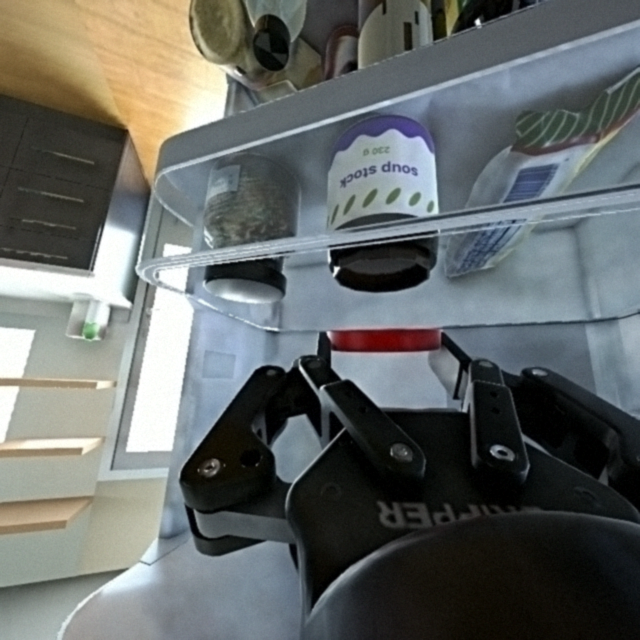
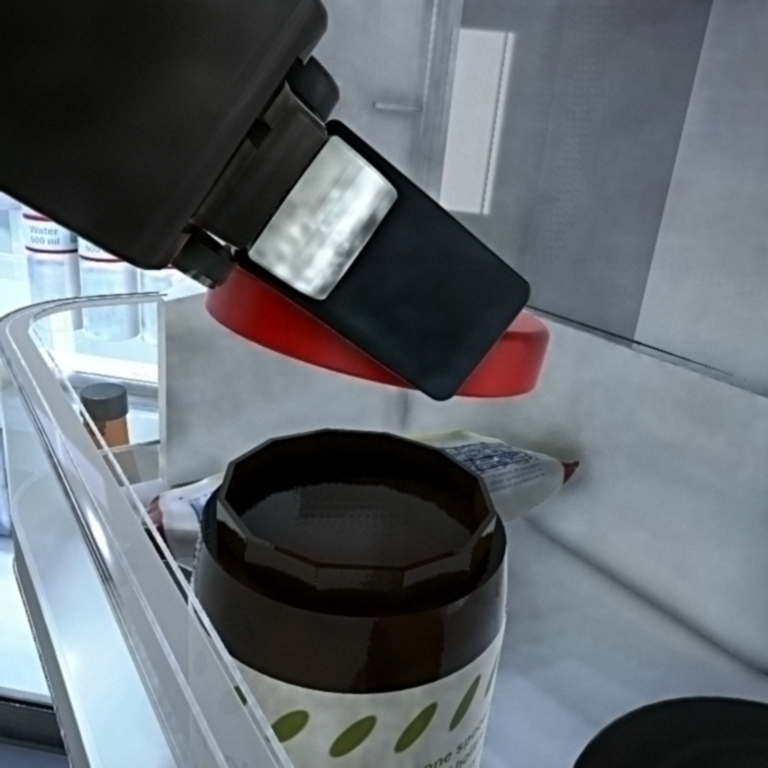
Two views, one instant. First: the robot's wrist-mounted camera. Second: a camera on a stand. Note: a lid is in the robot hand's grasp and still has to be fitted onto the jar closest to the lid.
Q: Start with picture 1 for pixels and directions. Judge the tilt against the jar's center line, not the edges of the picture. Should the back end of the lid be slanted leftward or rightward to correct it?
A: It should be slanted leftward.

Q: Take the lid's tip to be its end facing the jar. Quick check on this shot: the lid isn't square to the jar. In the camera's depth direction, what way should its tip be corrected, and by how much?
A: Away from the camera, 10.1°

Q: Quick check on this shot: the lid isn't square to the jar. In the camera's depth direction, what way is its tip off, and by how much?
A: Toward the camera, 10.1°

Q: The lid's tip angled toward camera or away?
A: toward
